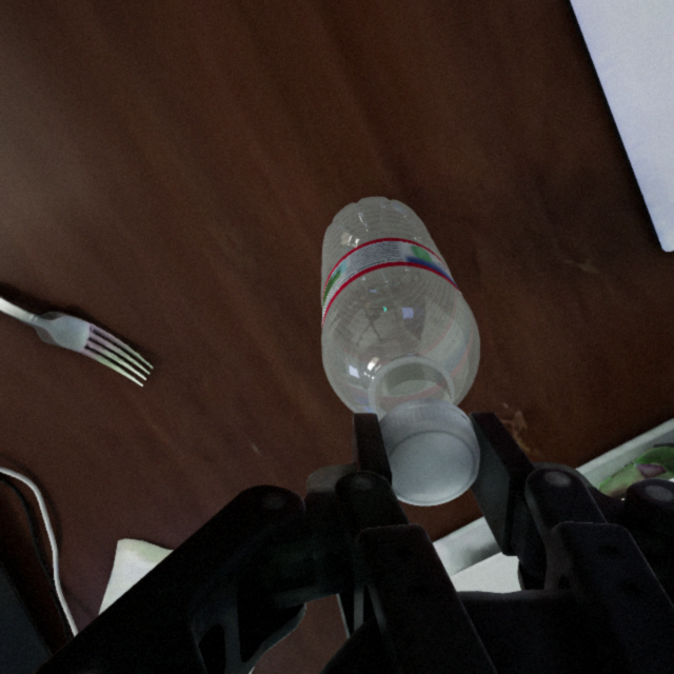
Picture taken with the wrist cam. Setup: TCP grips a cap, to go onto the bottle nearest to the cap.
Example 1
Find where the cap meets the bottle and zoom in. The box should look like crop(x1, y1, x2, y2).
crop(270, 270, 520, 520)
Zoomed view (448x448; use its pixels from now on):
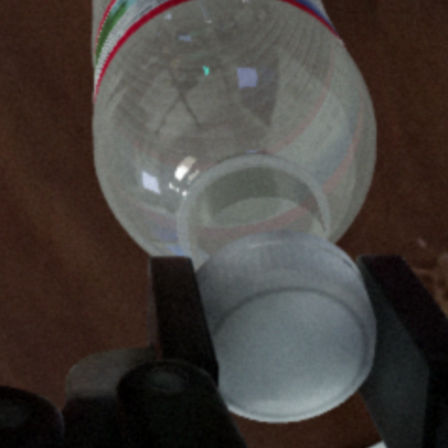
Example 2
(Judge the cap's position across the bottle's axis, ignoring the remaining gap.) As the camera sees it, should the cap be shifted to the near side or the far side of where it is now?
the far side
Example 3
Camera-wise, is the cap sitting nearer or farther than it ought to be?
nearer
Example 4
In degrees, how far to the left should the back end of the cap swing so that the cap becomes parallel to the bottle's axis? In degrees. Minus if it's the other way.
1
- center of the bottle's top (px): [261, 255]
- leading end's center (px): [274, 306]
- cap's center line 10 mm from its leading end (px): [284, 347]
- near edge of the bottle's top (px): [247, 198]
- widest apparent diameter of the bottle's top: 135 px
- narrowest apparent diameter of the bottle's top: 113 px
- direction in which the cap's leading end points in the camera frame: [-0.03, -0.44, 0.90]
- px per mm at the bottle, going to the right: 5.5
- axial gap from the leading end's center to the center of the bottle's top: 27 mm
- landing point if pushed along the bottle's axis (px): [252, 218]
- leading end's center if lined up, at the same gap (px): [284, 346]
